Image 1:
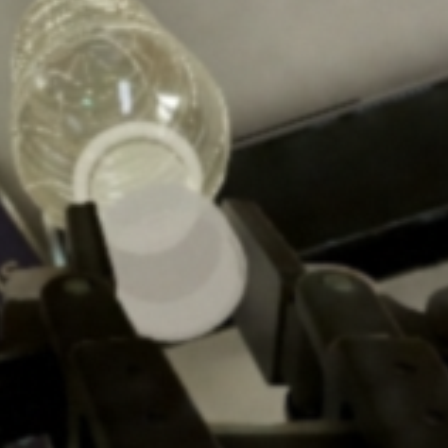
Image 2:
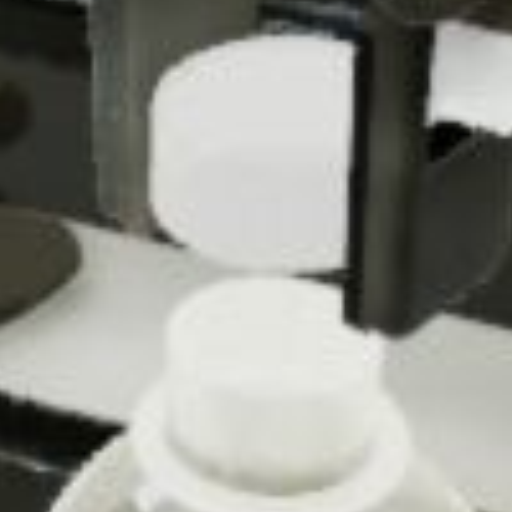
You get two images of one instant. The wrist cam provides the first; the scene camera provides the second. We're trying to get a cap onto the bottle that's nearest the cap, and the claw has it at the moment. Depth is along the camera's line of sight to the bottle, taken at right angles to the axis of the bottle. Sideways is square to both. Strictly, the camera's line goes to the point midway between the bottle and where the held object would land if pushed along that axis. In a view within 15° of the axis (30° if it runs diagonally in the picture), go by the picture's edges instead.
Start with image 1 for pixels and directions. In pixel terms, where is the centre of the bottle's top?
[146, 207]
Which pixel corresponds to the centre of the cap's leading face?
[161, 248]
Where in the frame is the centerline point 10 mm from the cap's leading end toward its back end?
[170, 270]
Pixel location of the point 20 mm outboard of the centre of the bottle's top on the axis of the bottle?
[162, 245]
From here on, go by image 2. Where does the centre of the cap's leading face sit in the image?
[286, 199]
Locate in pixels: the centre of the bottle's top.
[272, 333]
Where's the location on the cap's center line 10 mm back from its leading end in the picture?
[288, 120]
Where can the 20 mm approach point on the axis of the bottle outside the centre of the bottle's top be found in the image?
[278, 183]
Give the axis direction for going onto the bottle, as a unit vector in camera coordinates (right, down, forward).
[0.08, 0.85, 0.51]
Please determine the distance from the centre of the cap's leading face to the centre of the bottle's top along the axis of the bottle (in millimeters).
16.7 mm
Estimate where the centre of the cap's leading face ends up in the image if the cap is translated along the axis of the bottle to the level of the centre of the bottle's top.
[281, 323]
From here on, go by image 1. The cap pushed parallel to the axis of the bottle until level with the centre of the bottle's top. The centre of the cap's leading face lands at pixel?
[148, 215]
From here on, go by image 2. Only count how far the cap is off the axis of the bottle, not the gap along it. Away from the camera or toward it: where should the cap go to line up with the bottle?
Toward it
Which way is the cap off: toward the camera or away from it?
Away from the camera, 2.1 mm.
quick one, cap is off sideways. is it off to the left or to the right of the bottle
to the right
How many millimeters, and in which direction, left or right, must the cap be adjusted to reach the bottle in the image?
0.9 mm, left
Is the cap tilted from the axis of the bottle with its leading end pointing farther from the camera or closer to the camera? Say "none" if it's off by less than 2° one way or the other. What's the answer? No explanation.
none
